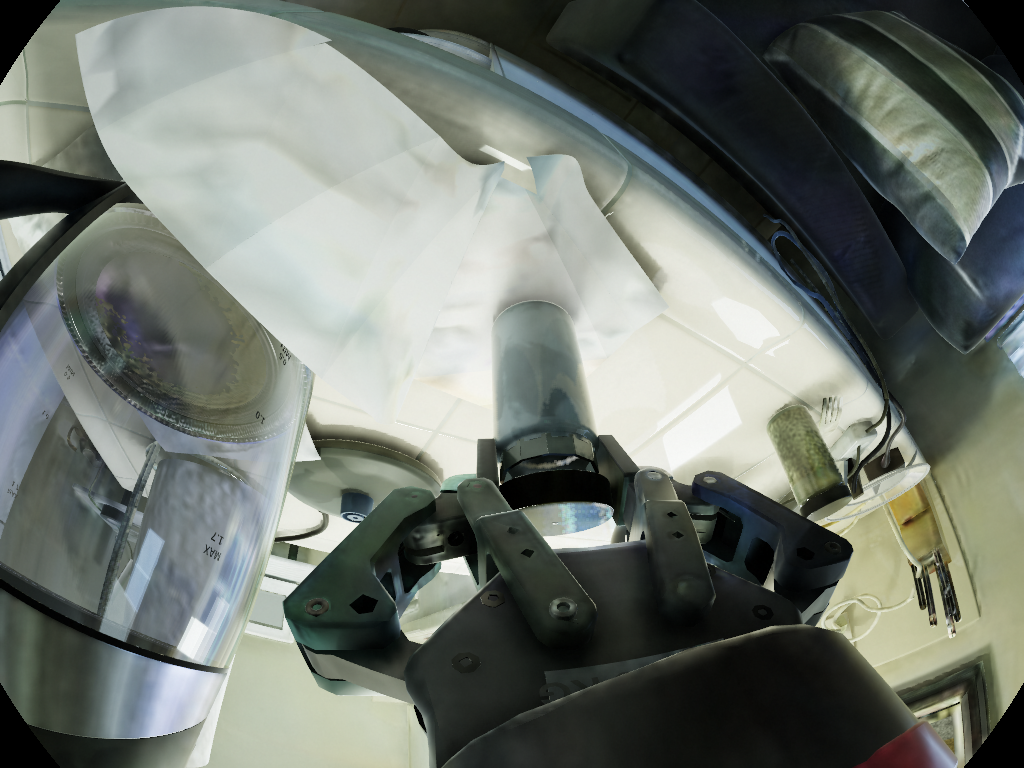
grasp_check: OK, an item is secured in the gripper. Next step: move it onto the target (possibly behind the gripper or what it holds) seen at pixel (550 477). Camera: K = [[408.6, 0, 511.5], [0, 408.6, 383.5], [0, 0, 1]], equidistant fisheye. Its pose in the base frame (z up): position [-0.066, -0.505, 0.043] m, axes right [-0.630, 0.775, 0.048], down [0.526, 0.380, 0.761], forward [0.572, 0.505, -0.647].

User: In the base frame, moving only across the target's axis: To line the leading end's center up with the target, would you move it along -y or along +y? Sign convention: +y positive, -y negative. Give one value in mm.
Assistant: -0.1

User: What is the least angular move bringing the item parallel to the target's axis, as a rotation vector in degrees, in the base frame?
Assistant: [3, -4, 0]

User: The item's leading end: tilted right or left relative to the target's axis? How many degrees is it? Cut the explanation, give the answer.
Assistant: right, 1 deg

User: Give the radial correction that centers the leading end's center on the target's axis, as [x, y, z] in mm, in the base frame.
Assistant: [0.1, -0.1, 0.0]

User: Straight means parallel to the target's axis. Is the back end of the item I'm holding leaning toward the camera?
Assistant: No.

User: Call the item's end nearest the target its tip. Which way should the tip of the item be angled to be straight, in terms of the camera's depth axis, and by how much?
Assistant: Away from the camera, 5°

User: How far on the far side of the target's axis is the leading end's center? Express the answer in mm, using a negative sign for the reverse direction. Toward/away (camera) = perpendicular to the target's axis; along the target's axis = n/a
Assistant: 0.0

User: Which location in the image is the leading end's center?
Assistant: x=551, y=491

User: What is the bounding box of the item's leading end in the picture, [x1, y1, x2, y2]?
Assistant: [493, 468, 609, 509]

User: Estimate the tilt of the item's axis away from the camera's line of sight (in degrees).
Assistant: 71 deg

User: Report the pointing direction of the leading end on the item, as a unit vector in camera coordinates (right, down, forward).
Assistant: [-0.05, -0.82, 0.57]

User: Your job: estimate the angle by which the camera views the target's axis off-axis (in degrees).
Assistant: 63 deg

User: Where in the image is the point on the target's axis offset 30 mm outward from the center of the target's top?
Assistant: x=557, y=552

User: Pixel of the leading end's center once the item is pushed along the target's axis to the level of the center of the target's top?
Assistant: x=550, y=477
